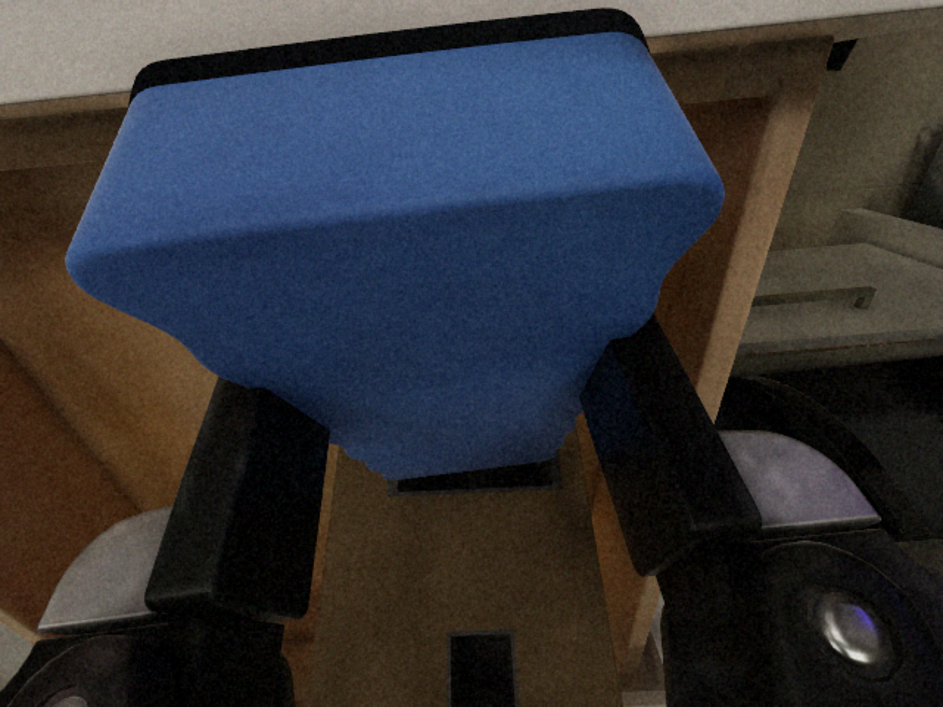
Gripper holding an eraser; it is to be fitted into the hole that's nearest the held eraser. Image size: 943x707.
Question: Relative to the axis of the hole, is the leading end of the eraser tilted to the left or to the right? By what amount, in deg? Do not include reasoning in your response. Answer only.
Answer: Right, 1°

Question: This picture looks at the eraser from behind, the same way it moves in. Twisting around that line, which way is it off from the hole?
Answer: Counterclockwise.

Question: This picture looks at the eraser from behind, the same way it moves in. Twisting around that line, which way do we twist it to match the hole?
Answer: Clockwise.

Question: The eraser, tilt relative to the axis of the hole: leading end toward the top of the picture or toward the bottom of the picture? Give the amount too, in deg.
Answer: Up, 3°

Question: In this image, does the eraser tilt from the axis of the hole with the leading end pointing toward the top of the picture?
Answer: Yes
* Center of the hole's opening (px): (473, 452)
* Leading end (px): (466, 435)
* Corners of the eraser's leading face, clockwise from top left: (391, 412), (535, 393), (548, 461), (392, 481)
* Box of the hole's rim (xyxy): [396, 416, 553, 492]
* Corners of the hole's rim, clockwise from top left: (399, 422), (544, 416), (553, 485), (396, 492)
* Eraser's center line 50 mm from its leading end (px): (451, 374)
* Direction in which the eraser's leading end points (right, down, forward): [0.05, 0.44, 0.90]
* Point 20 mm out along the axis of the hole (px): (471, 436)

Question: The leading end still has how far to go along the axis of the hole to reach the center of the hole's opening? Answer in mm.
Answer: Can't tell exactly from nearly end-on: probably 11 to 27 mm. A side view would help.
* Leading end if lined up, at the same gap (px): (471, 434)
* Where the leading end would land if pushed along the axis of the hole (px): (469, 453)
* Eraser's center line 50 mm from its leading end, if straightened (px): (456, 364)
